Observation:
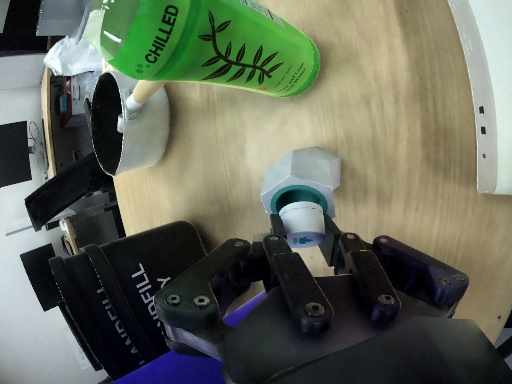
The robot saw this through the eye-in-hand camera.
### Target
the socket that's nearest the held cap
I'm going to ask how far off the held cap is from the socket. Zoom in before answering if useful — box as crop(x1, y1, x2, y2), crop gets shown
crop(250, 160, 350, 260)
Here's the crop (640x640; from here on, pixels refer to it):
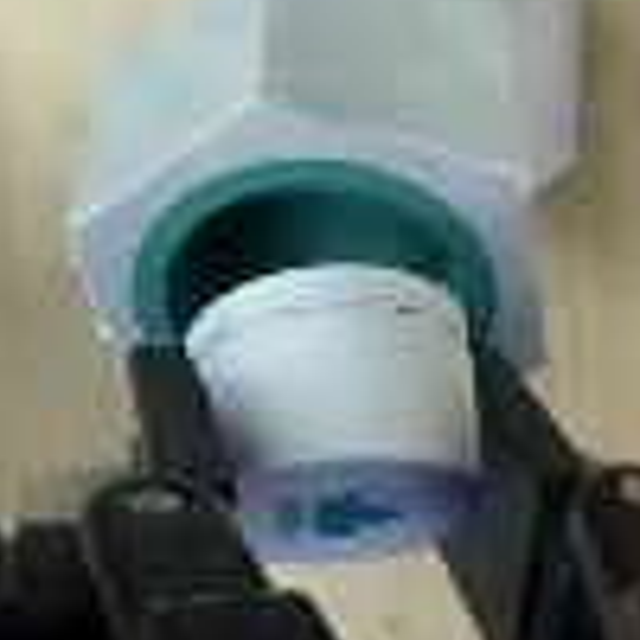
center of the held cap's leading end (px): (325, 336)
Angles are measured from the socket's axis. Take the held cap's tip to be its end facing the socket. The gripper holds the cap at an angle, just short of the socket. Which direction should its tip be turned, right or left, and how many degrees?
Right, 7 degrees
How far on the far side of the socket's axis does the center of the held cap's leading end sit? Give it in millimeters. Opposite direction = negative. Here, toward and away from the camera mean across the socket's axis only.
-3
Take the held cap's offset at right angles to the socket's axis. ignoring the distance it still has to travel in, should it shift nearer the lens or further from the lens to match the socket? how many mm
further from the lens, 3 mm
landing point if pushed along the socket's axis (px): (328, 284)
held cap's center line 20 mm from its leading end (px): (339, 511)
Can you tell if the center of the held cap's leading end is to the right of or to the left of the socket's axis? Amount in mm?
right, 2 mm
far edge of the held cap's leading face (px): (316, 398)
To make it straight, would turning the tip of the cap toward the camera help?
No
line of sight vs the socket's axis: 44°
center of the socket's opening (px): (313, 303)
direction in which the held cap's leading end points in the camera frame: [0.02, -0.83, 0.55]
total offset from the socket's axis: 3 mm
